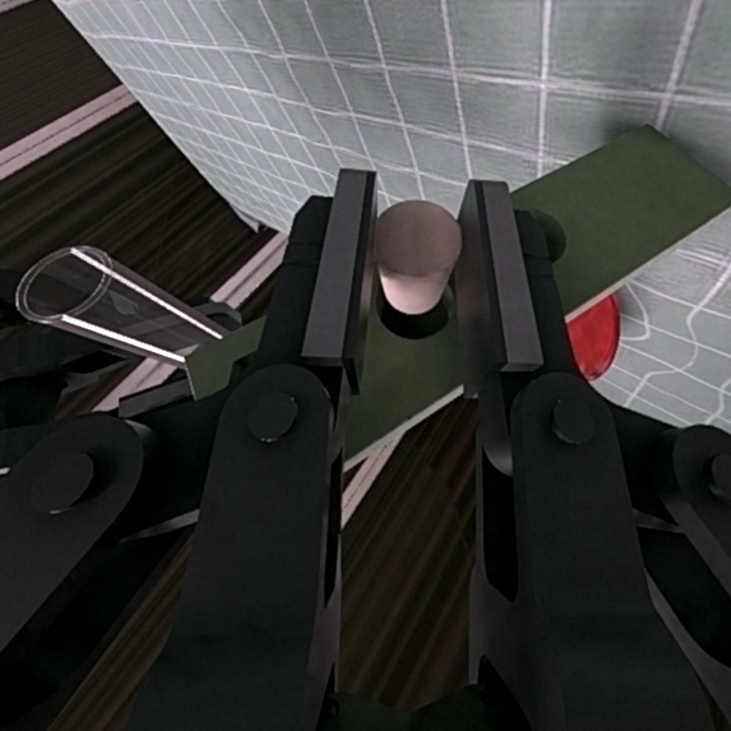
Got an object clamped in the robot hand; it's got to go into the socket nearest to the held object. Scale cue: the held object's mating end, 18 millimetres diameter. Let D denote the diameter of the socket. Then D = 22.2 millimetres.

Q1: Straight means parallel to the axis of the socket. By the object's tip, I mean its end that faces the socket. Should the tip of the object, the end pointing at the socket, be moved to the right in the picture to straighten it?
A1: Yes

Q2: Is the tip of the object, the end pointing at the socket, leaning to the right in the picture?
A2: No

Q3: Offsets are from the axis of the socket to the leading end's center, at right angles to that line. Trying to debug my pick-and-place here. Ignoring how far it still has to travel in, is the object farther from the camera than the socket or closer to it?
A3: Farther

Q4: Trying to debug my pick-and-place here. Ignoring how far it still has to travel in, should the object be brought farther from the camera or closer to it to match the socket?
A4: Closer
